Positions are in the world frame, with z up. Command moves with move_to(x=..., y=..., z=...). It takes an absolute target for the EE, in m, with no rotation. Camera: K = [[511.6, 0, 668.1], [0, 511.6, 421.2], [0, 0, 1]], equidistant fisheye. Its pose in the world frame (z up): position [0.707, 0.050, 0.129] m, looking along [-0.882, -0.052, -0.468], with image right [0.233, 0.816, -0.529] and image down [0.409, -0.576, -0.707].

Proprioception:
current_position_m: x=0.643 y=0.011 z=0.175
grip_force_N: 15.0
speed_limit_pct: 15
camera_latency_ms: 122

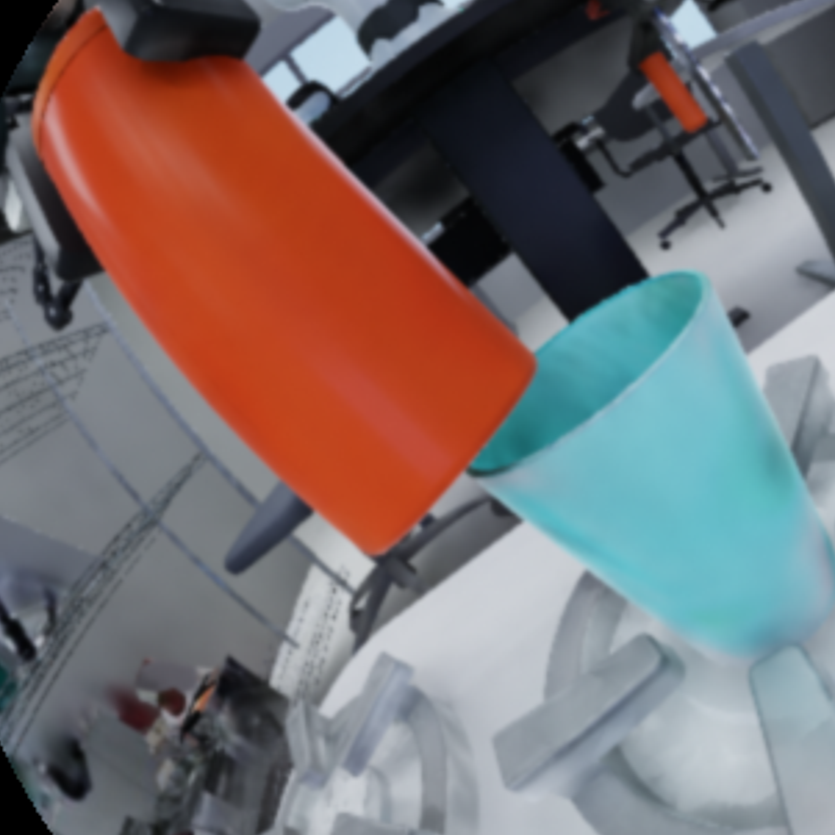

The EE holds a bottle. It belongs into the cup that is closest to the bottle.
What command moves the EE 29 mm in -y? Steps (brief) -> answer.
Now at x=0.643 y=0.011 z=0.175
Move by x=0.000 y=-0.029 z=0.000
x: 0.643 + 0.000 = 0.643
y: 0.011 - 0.029 = -0.018
z: 0.175 + 0.000 = 0.175
Answer: move_to(x=0.643, y=-0.018, z=0.175)
